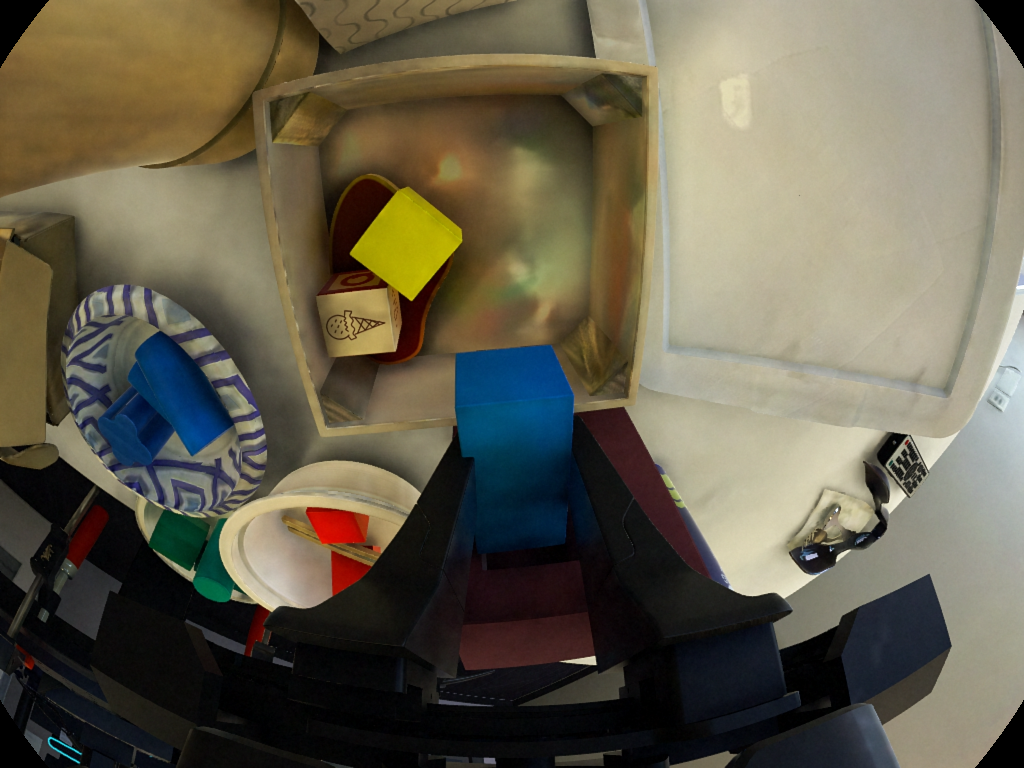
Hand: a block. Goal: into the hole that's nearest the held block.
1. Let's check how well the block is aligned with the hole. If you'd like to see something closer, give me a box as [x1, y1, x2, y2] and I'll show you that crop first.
[390, 340, 670, 620]
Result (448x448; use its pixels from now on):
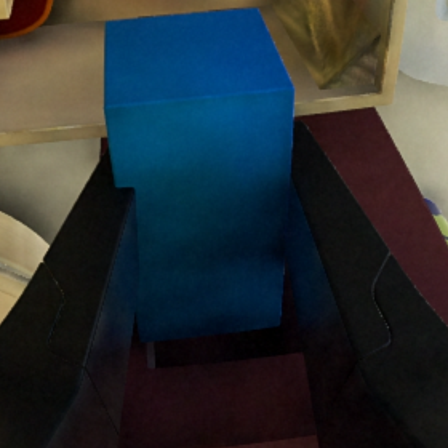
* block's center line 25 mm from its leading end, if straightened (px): x=197, y=201

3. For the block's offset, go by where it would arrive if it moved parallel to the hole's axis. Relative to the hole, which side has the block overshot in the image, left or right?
Left
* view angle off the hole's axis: 39°

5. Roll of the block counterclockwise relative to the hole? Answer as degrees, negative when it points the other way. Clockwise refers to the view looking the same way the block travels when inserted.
1

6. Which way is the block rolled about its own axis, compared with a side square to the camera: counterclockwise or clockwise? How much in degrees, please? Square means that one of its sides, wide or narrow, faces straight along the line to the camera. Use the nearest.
5° counterclockwise
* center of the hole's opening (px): x=221, y=299
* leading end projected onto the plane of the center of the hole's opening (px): x=202, y=292

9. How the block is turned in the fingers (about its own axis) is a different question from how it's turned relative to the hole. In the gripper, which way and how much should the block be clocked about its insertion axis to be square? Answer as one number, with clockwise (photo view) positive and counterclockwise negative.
6°

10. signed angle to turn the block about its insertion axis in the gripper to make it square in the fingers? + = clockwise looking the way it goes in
+6°

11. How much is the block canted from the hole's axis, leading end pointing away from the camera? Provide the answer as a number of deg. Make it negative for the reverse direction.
0

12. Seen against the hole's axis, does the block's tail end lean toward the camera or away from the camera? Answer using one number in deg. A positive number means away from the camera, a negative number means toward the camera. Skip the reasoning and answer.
0
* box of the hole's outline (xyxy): [142, 237, 312, 368]

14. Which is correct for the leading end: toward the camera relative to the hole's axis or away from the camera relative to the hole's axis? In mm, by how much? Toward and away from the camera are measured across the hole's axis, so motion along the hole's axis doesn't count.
2.2 mm away
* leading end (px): x=202, y=284
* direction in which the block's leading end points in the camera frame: [0.04, 0.86, 0.51]
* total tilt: 0°
